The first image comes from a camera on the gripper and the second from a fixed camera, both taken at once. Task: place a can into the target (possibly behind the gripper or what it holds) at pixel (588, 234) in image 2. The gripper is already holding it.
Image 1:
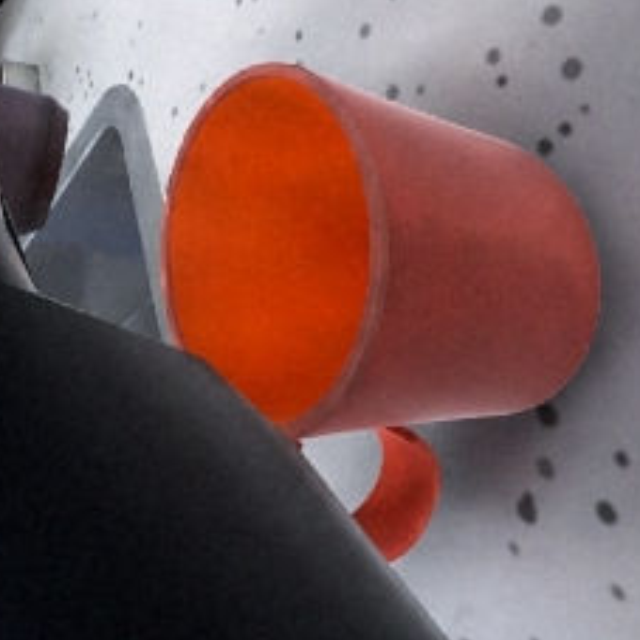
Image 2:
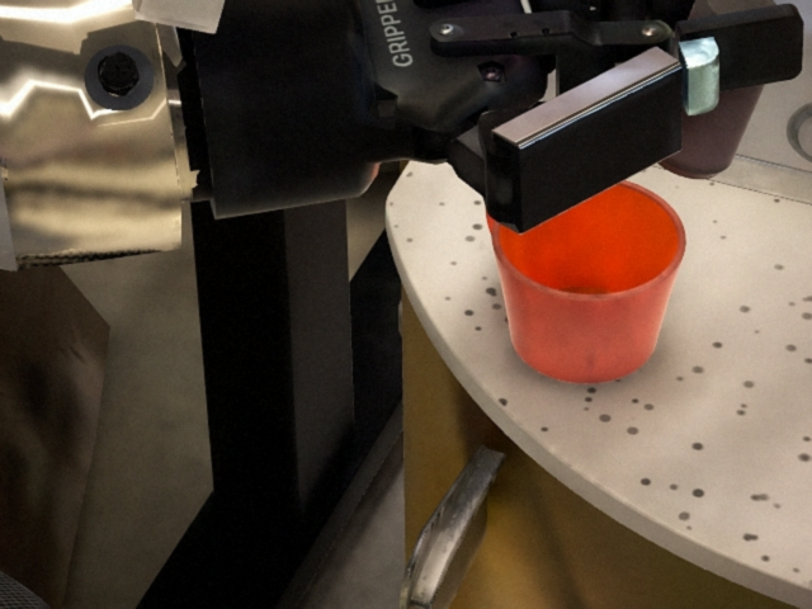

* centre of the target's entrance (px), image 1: (246, 241)
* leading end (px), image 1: (54, 170)
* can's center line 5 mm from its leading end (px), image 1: (28, 164)
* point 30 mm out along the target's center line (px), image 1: (67, 218)
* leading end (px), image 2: (684, 154)
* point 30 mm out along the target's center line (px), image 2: (592, 155)
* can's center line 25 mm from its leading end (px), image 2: (711, 87)
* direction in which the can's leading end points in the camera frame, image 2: [-0.27, 0.75, 0.60]
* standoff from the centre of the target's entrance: 22.8 mm
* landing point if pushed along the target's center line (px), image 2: (679, 213)
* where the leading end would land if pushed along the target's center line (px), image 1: (165, 185)
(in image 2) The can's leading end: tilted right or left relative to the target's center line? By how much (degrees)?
15 degrees left
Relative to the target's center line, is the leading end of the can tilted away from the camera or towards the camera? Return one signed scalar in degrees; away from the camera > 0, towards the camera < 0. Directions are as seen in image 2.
-4
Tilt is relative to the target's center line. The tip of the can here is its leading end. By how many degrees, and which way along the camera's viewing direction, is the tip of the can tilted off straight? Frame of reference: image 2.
4° toward the camera
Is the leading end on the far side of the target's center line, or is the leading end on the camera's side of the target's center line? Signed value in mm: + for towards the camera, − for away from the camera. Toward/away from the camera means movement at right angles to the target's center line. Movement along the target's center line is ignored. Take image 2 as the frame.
-12.4
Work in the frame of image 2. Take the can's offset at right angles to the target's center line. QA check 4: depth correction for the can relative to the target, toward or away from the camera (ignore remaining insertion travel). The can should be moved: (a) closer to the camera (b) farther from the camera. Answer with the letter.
a
